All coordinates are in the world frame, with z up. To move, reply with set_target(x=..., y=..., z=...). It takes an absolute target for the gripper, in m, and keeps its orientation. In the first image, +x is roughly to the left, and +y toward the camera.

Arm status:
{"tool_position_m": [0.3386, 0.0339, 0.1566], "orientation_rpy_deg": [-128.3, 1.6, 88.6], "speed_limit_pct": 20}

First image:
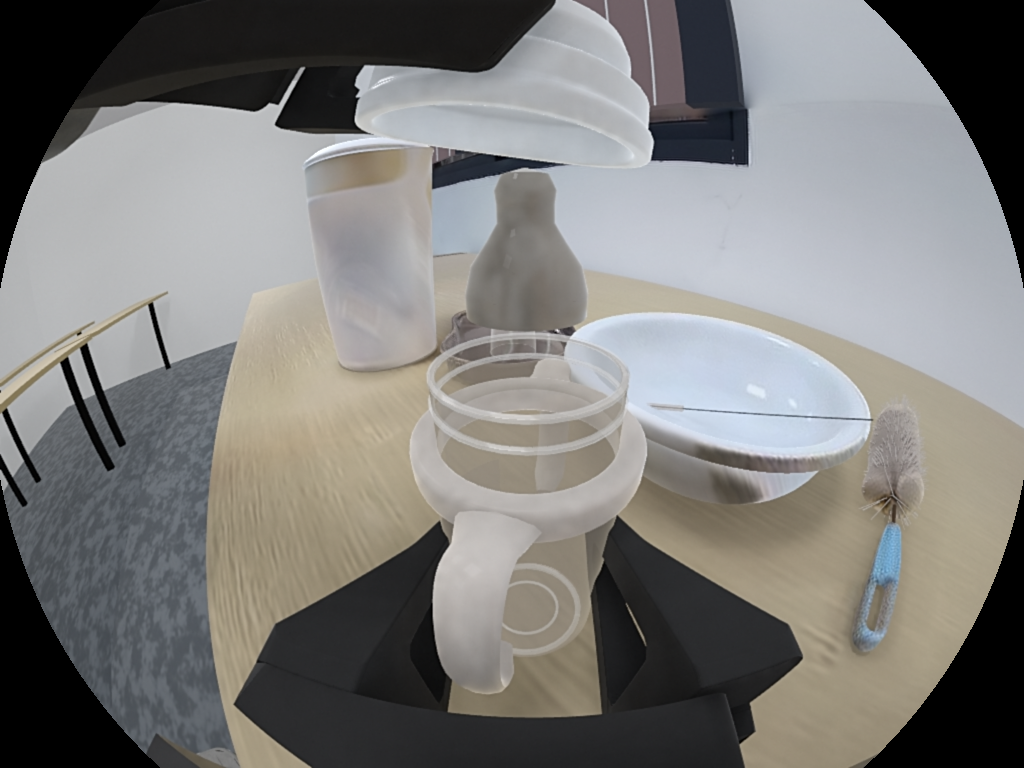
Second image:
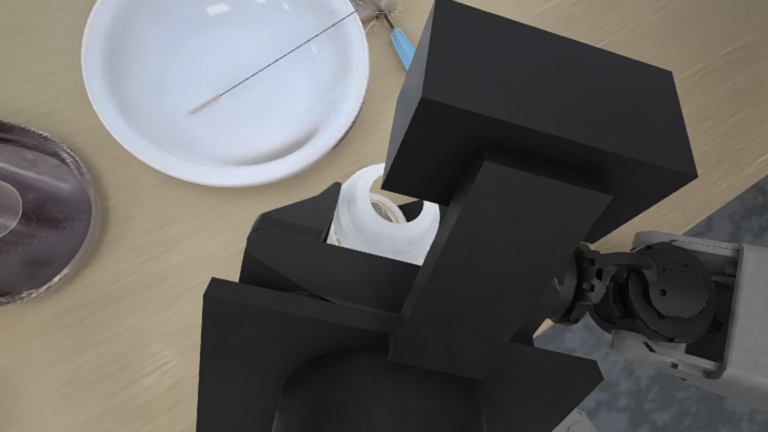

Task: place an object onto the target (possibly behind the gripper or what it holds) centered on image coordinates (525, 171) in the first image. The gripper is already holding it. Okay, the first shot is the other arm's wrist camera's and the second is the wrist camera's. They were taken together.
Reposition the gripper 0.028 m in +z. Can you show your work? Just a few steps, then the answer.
Now at [0.3386, 0.0339, 0.1566]
Move by [0.0000, 0.0000, 0.0280]
x: 0.3386 + 0.0000 = 0.3386
y: 0.0339 + 0.0000 = 0.0339
z: 0.1566 + 0.0280 = 0.1846
Answer: set_target(x=0.3386, y=0.0339, z=0.1846)

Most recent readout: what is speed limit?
20%
